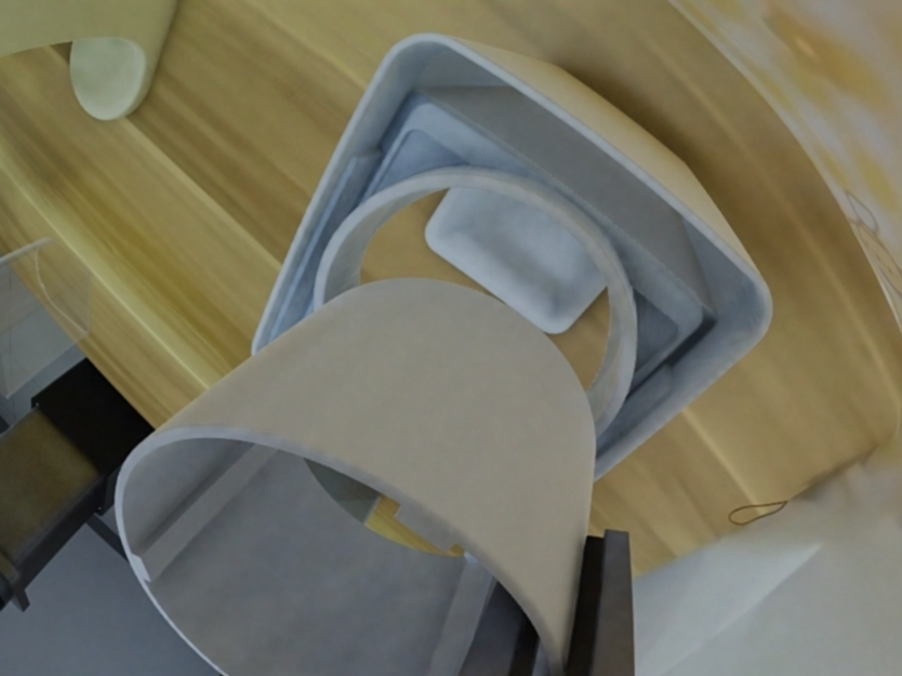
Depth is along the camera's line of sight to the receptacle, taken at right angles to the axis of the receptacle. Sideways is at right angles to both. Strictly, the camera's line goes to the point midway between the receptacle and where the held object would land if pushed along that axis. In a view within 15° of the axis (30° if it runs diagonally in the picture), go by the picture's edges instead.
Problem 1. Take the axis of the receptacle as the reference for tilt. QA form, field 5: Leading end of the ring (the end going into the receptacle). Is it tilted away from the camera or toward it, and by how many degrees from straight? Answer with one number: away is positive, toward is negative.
5°
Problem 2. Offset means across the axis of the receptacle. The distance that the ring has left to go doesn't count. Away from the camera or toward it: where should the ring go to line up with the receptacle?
Toward it
